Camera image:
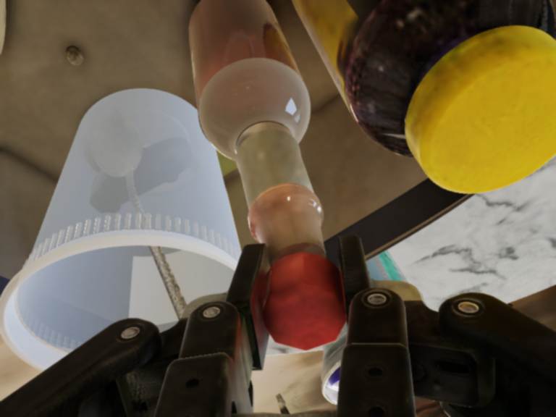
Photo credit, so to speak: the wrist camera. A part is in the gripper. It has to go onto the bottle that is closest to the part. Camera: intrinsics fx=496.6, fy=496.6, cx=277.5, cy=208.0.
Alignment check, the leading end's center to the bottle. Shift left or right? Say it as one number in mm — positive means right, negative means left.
+0.4
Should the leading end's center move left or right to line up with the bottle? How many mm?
right, 0.4 mm
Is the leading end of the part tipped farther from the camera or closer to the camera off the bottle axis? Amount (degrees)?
farther, 16.4°
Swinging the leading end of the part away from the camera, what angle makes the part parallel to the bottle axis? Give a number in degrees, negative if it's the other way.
-16.4
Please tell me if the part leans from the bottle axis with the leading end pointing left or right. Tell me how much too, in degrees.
right, 9.8°
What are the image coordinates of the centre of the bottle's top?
[298, 262]
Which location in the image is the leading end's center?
[303, 285]
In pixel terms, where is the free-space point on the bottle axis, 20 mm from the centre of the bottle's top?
[313, 314]
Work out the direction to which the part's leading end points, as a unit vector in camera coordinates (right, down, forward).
[0.04, -0.50, 0.86]
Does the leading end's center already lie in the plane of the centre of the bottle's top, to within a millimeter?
no
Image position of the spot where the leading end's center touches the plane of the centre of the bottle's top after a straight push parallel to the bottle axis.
[297, 261]
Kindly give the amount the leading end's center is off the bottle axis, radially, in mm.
0.6 mm
